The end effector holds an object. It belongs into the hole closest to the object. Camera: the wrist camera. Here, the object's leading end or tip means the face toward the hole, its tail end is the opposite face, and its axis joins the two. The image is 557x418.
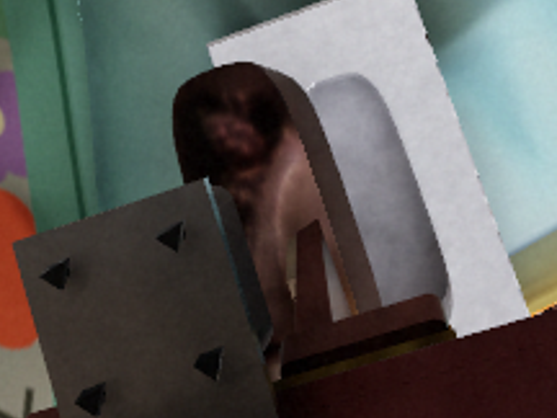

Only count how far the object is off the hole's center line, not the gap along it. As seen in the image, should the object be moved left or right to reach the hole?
Right

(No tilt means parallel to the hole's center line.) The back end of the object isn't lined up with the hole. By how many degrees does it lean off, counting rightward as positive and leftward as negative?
-4°

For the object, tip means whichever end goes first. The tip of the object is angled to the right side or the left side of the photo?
It is angled to the right side.

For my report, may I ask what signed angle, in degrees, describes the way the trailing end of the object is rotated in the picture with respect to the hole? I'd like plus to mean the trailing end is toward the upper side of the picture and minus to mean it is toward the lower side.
+6°

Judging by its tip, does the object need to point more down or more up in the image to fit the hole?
up

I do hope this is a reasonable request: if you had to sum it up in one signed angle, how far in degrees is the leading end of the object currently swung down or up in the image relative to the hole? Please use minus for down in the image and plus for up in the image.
-6°

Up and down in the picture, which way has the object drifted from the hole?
Up

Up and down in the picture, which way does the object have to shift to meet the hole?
Down

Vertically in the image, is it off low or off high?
High
